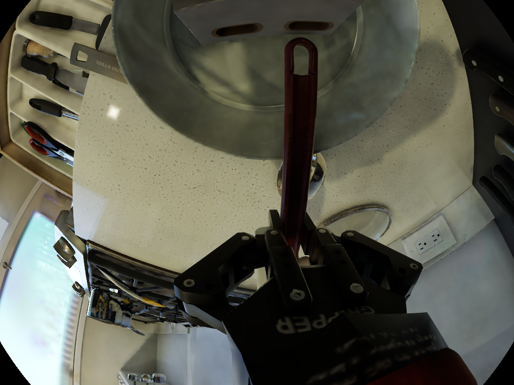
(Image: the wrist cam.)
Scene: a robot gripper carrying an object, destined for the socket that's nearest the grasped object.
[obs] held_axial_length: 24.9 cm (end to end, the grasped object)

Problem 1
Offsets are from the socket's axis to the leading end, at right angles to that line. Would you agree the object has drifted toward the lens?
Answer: No

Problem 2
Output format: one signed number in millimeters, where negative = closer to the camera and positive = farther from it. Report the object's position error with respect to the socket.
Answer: 10.5

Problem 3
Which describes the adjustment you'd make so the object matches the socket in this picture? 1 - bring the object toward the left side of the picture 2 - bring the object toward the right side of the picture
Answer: 2

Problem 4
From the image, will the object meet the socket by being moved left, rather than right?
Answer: No

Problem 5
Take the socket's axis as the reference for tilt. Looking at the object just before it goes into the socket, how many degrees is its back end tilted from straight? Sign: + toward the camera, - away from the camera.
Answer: -3°

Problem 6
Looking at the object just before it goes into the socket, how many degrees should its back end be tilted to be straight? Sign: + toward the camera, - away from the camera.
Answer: +3°

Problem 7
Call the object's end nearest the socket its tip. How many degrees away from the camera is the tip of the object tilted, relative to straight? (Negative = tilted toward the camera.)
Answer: -3°

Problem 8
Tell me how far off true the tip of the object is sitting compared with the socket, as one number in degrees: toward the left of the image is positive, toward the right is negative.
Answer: -8°

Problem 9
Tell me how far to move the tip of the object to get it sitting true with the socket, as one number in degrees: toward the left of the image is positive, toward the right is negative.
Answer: 8°
